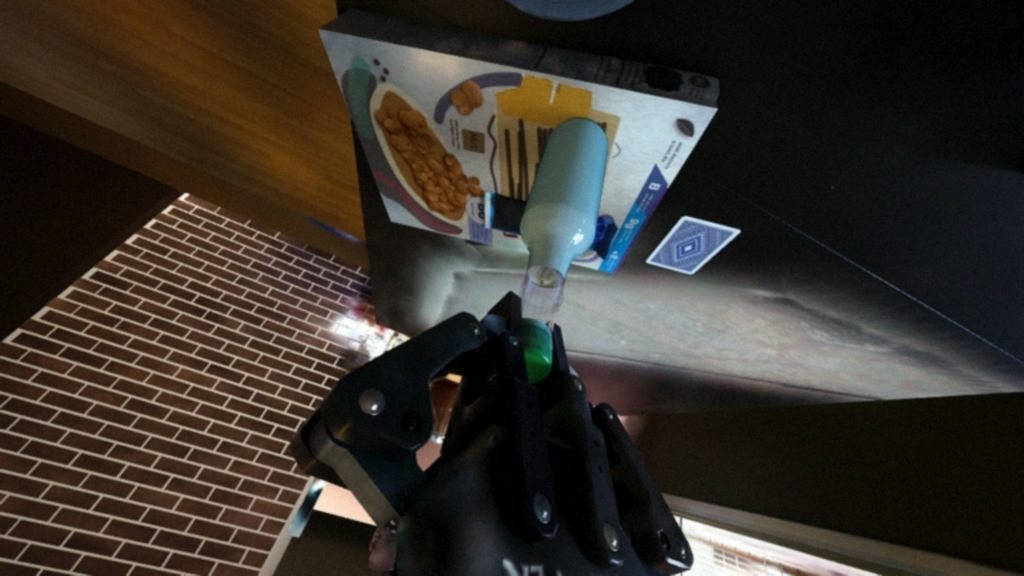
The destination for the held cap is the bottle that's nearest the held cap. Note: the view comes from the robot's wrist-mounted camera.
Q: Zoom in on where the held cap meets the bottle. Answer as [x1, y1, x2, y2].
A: [490, 270, 590, 370]
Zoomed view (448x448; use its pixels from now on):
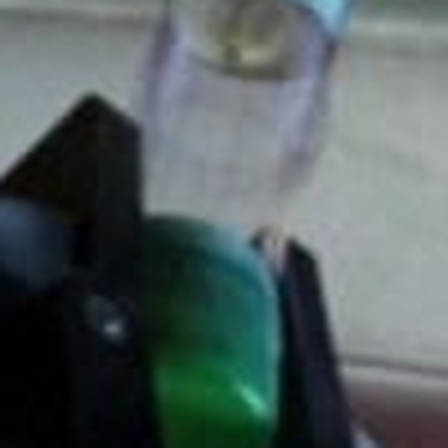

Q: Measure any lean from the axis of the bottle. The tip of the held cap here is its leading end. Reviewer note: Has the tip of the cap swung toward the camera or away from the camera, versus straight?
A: The tip has swung 23.3° away from the camera.

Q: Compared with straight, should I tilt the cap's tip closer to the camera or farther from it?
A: Closer to the camera.

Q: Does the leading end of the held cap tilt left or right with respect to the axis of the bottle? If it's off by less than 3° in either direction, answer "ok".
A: left

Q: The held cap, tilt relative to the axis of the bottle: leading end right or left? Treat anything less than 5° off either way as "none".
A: left

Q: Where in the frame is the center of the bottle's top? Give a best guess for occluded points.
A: (195, 252)

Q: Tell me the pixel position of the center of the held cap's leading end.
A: (163, 295)

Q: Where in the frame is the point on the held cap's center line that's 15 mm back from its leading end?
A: (158, 397)

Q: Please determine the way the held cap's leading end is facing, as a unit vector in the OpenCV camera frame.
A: [0.08, -0.59, 0.80]

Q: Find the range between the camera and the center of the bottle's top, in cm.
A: 15.8 cm

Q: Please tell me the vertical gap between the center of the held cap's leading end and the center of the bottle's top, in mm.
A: 6.2 mm

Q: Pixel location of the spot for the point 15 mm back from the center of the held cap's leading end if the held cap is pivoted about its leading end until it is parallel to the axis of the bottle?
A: (131, 420)

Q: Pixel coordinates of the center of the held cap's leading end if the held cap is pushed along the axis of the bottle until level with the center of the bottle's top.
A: (176, 247)
